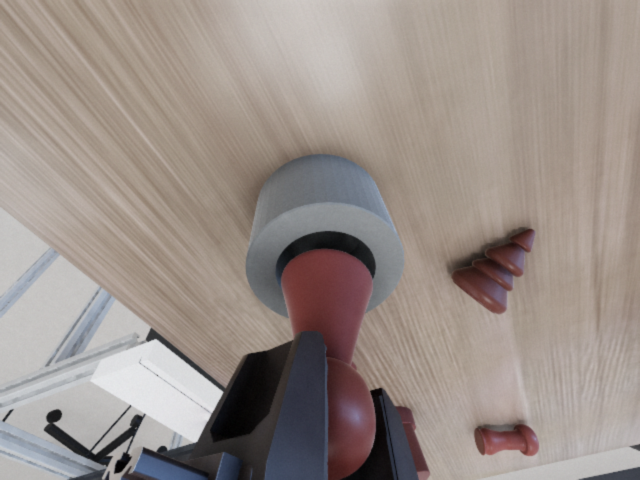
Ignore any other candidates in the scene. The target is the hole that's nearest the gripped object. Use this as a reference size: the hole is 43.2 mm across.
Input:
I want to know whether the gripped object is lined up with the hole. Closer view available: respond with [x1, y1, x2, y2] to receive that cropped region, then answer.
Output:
[220, 160, 410, 350]
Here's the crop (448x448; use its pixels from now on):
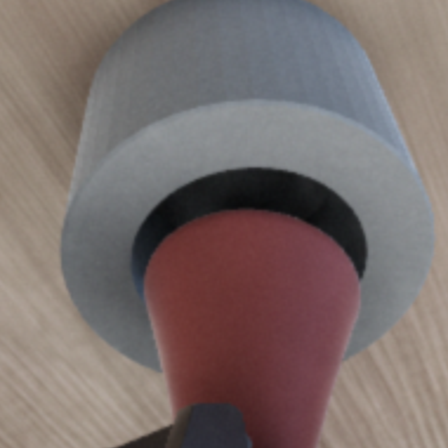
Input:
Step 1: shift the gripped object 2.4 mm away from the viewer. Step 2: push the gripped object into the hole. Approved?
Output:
Not yet. That move goes the wrong way. Swing the gripped object's tail end 8° to the right, pivoting on its leading end. Move the gripped object 2.4 mm toward the viewer. Then guide it straight in.
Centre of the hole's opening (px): (249, 265)
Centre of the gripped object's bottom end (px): (252, 286)
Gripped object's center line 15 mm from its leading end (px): (246, 350)
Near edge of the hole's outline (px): (239, 168)
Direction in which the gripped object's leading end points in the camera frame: [0.07, -0.61, 0.79]
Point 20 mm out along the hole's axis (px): (258, 347)
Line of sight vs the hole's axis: 42°
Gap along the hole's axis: 3.2 mm
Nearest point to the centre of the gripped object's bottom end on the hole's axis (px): (250, 276)
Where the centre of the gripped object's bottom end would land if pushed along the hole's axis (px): (250, 274)
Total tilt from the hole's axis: 8°
